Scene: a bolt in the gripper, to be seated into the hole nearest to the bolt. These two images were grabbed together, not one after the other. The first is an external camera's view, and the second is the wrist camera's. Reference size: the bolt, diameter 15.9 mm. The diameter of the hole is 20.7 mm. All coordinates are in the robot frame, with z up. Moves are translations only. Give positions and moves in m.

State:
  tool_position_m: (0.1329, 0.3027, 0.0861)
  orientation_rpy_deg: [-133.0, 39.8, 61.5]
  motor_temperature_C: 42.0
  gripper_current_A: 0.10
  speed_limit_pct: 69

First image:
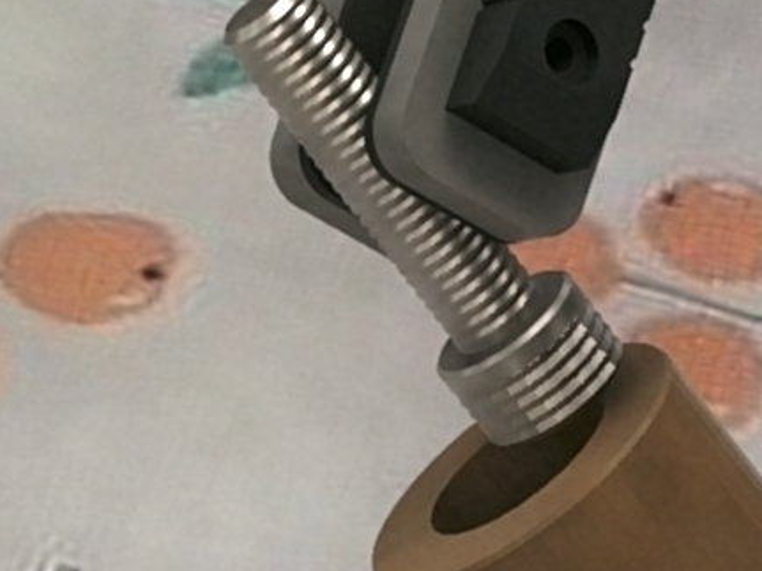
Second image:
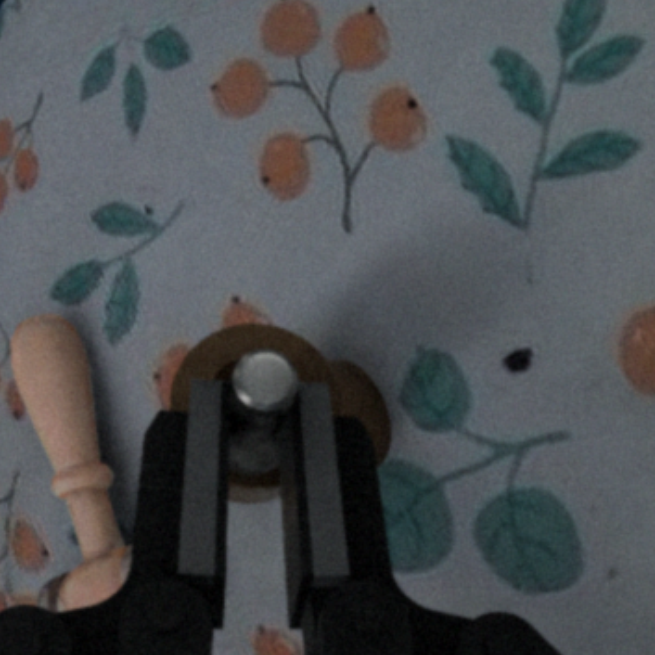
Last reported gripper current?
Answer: 0.10 A
